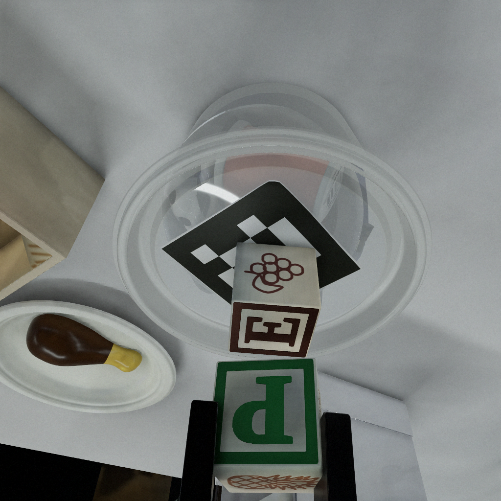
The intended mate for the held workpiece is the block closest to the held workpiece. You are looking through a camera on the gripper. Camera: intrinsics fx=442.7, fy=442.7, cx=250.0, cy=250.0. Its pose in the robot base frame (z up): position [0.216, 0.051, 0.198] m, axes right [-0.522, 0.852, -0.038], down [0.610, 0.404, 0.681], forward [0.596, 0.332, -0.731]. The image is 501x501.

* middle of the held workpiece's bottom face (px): [271, 379]
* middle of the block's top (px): [271, 332]
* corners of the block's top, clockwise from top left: [231, 300], [322, 308], [307, 359], [227, 353]
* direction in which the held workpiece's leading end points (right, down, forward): [0.05, -0.76, 0.64]
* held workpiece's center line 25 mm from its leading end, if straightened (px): [271, 460]
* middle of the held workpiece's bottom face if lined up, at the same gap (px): [271, 378]
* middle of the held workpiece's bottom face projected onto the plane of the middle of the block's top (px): [271, 332]

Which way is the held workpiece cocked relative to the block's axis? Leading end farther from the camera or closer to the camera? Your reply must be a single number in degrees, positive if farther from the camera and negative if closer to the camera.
-7

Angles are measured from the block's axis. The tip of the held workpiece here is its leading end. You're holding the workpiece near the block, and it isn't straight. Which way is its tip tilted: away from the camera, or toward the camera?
toward

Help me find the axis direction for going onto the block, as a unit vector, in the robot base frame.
[0.00, 0.00, -1.00]

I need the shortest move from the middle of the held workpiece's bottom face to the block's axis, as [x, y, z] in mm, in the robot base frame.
[-0.4, -0.2, 0.0]

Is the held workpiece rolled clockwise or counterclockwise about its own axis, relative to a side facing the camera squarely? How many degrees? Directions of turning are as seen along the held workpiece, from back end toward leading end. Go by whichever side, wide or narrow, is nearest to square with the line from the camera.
counterclockwise, 8 degrees

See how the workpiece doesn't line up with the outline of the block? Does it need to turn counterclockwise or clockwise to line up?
clockwise

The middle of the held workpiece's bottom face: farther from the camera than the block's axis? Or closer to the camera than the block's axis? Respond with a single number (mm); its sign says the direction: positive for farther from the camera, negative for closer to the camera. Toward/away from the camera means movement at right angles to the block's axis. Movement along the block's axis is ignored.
0

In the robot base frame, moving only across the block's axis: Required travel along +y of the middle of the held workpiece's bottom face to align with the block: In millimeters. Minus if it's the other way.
0
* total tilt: 7 degrees
